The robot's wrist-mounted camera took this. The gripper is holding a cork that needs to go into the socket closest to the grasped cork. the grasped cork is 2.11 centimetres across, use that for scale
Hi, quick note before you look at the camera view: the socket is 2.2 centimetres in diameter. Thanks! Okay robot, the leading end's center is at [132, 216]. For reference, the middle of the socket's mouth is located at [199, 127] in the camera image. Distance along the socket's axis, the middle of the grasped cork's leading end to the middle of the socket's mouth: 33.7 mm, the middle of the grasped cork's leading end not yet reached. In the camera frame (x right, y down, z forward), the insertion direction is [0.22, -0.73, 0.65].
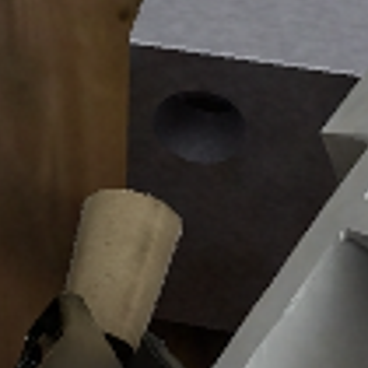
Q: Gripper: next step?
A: Swing the cork's rear end 11.8 degrees toward the camera, pivoting on its leading end. Move the cork 9.0 mm right and 2.2 mm away from the camera. Then slide it straight in.

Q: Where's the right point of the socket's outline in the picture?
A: [246, 140]

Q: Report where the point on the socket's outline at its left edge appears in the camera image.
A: [152, 115]

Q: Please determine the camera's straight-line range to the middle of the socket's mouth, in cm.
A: 25.0 cm

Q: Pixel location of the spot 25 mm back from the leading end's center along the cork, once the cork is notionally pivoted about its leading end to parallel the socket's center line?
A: [105, 309]

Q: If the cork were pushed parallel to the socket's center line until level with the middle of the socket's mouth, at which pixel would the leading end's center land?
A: [163, 111]

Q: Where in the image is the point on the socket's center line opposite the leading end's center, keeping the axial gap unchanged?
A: [172, 234]
